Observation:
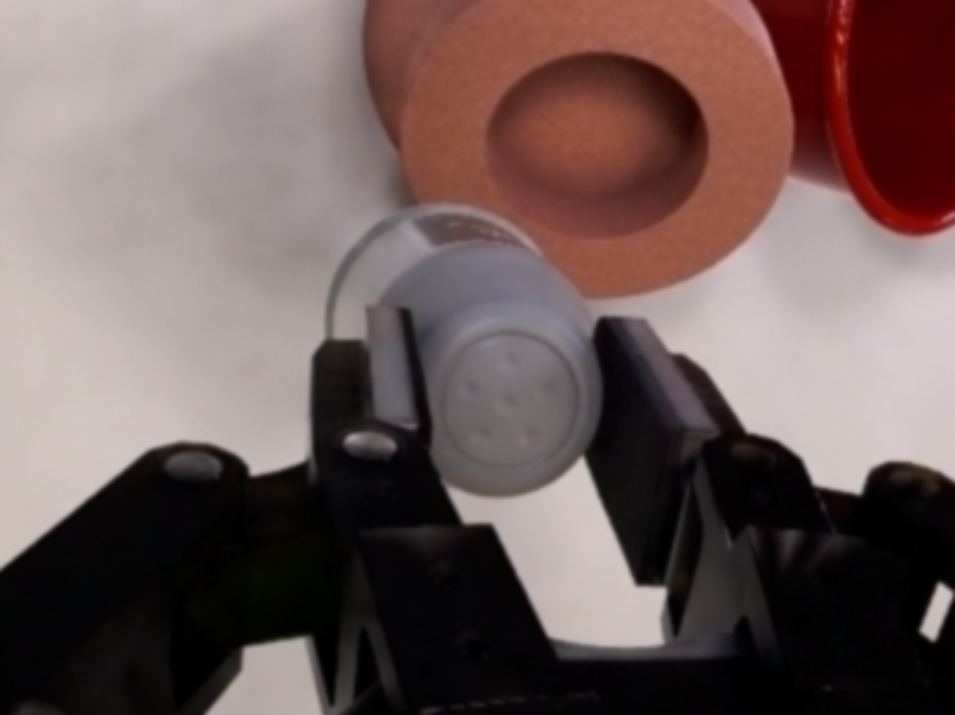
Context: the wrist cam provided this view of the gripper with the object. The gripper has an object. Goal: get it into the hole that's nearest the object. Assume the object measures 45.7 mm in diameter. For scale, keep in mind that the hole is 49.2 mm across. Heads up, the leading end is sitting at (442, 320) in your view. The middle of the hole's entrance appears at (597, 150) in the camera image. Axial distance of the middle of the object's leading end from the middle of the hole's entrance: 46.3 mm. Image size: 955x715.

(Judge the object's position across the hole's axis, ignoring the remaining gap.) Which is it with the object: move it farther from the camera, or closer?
Move it closer to the camera, 8.6 mm.
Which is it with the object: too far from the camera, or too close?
Too far from the camera, 8.6 mm.
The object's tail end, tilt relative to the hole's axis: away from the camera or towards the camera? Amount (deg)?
34° towards
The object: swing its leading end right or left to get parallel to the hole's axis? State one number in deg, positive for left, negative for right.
-11
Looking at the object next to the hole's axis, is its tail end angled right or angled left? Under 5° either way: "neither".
right
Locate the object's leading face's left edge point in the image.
(323, 321)
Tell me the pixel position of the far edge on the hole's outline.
(592, 238)
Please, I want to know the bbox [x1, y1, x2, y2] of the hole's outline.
[484, 52, 708, 238]
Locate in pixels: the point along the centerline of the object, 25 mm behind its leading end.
(459, 343)
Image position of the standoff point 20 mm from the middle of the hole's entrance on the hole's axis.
(601, 206)
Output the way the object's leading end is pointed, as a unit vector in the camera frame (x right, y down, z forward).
[0.03, -0.17, 0.99]
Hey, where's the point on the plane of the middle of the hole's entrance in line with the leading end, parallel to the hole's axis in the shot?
(455, 179)
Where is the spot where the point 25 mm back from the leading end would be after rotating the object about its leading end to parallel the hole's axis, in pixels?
(432, 415)
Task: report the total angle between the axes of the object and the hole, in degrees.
36
